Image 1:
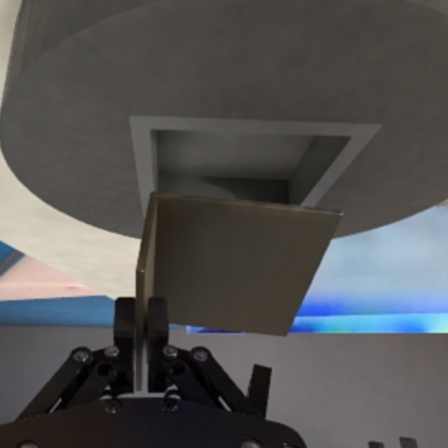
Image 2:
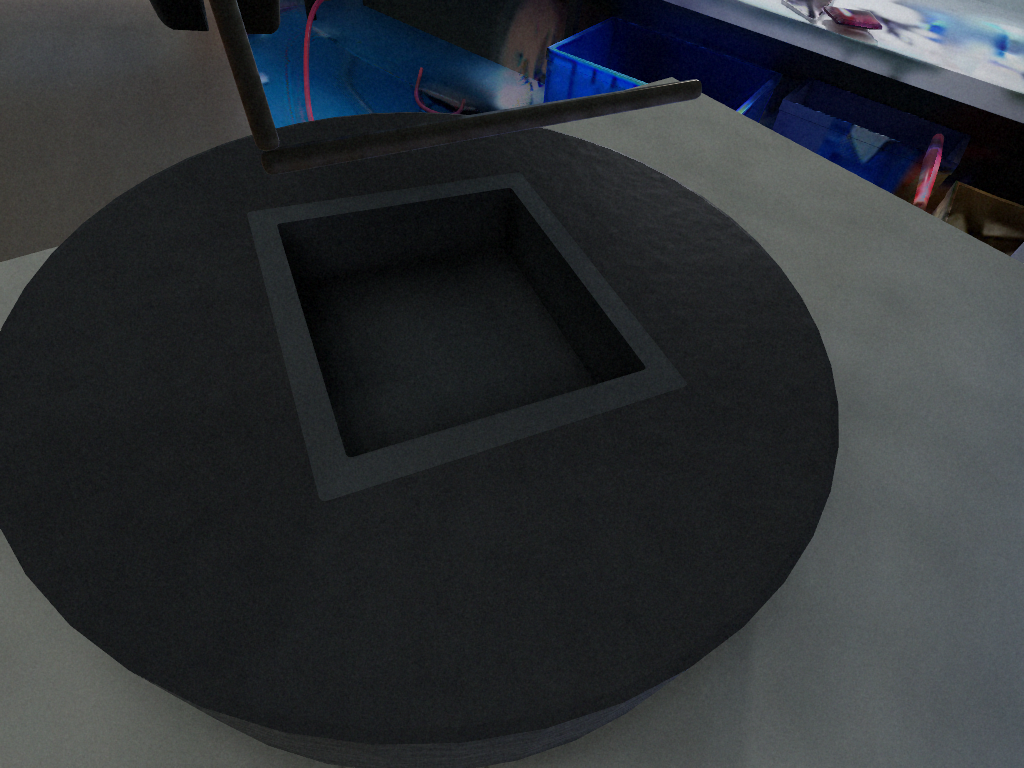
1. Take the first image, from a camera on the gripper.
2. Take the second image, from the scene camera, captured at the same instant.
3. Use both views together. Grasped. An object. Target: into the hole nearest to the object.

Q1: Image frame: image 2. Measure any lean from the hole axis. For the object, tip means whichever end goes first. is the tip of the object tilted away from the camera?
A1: no
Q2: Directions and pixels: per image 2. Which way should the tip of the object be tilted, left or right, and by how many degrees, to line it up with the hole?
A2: Left, 12 degrees
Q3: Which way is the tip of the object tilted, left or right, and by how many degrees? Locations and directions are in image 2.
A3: Right, 12 degrees
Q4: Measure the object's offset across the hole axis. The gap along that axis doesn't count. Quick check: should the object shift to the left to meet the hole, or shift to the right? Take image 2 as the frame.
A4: It should shift to the right.
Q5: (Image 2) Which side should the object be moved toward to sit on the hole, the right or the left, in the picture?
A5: right
